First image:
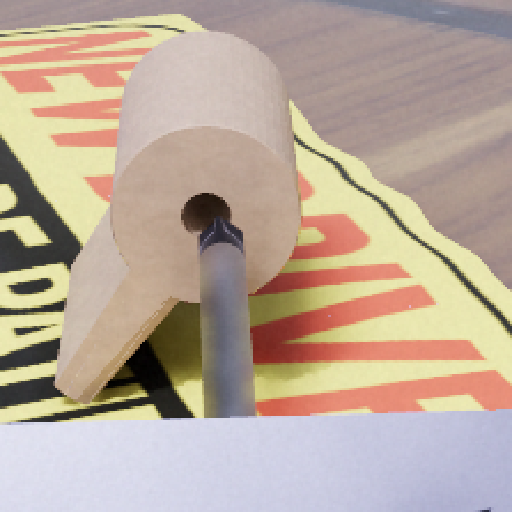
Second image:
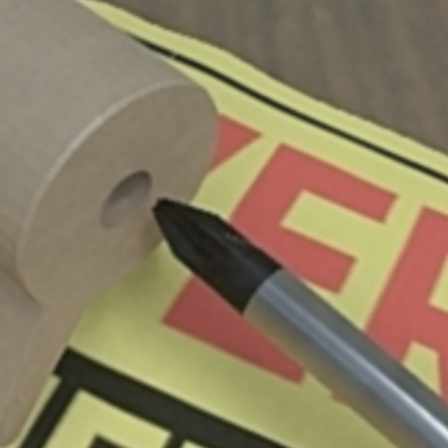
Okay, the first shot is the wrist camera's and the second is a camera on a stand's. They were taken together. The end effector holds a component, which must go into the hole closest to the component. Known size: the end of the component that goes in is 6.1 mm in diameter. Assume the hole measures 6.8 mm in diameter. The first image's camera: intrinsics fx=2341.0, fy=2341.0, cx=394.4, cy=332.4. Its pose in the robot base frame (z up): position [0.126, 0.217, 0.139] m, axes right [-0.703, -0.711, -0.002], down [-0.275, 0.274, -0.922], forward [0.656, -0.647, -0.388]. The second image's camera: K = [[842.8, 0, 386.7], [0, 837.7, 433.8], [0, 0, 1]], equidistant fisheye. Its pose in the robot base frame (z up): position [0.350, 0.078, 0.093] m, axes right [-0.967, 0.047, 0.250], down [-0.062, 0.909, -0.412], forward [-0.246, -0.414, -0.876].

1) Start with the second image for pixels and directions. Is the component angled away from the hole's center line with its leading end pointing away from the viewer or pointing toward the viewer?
Toward

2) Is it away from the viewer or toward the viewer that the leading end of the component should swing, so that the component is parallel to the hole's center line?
Away

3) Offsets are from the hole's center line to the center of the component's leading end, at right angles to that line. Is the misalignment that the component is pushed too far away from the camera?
Yes
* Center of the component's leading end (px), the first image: (220, 221)
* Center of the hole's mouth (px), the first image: (206, 216)
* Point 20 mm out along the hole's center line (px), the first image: (206, 269)
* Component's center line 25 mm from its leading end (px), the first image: (223, 299)
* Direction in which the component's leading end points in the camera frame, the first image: [-0.08, -0.43, 0.90]
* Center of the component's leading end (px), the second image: (157, 203)
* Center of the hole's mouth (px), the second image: (126, 200)
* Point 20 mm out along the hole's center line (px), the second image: (280, 326)
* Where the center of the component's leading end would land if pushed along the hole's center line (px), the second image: (140, 189)
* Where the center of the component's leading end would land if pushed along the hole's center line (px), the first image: (219, 215)

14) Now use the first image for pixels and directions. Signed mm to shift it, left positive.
1.8 mm

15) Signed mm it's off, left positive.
-1.8 mm

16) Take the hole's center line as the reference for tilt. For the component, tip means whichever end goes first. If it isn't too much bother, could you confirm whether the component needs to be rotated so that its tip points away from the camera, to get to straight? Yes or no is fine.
Yes

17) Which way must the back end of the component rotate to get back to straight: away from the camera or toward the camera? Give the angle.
Toward the camera, 3°
